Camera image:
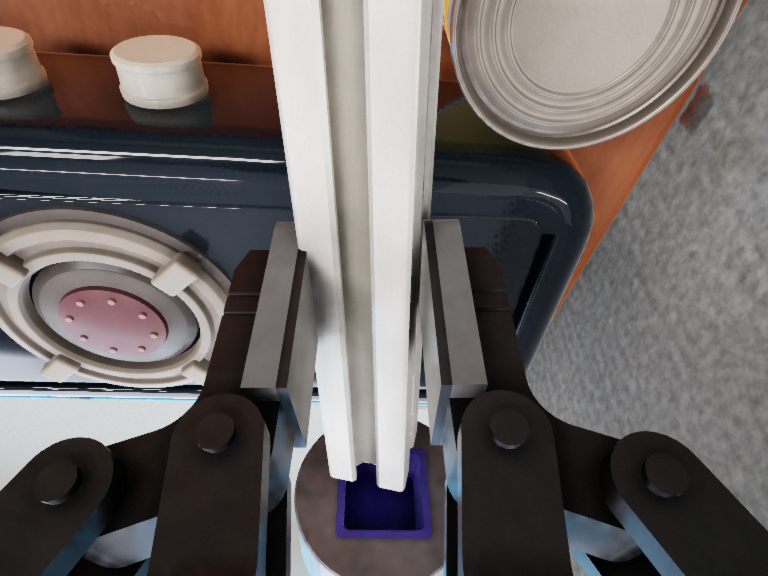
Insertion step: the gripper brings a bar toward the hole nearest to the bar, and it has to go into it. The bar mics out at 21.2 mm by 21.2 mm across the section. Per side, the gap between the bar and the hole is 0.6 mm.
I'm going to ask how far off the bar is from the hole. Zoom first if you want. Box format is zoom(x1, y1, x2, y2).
zoom(190, 130, 620, 560)
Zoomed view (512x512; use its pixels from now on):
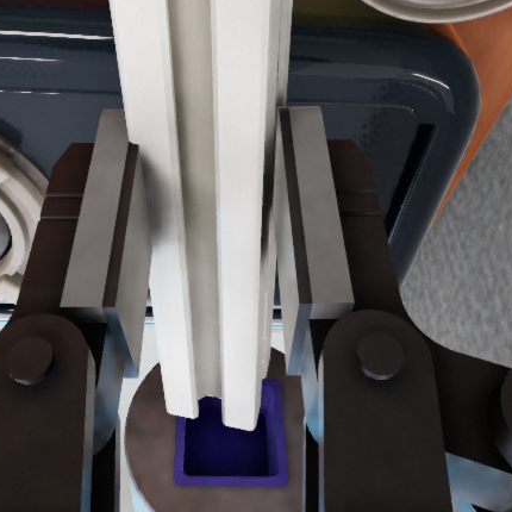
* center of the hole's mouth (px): (230, 428)
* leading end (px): (220, 381)
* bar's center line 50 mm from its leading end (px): (215, 231)
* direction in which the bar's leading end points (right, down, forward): [0.01, 0.77, 0.63]

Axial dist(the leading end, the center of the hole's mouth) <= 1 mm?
no
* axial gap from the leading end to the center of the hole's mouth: 10.2 mm
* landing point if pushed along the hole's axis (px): (218, 400)
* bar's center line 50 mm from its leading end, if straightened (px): (235, 250)

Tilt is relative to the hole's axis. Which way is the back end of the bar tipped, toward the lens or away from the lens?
Away from the lens

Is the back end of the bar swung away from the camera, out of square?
Yes

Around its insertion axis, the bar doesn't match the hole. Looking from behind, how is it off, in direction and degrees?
Clockwise by 13.8°

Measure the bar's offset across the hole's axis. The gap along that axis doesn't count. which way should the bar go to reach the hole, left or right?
right

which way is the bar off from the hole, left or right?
left

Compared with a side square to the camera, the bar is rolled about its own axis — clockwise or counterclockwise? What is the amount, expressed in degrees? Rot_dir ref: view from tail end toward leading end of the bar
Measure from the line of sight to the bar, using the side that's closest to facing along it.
clockwise, 15.2°

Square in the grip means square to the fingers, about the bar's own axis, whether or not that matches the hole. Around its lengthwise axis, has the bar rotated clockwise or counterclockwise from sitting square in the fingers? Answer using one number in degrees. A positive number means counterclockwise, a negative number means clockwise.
-13.3

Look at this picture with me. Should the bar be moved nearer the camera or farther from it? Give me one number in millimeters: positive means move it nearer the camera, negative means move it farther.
+6.5 mm

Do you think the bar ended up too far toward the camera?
No

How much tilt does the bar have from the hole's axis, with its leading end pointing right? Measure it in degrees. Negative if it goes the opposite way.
4.8

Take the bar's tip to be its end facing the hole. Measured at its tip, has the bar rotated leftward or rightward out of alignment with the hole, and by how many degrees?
Rightward, 4.8°
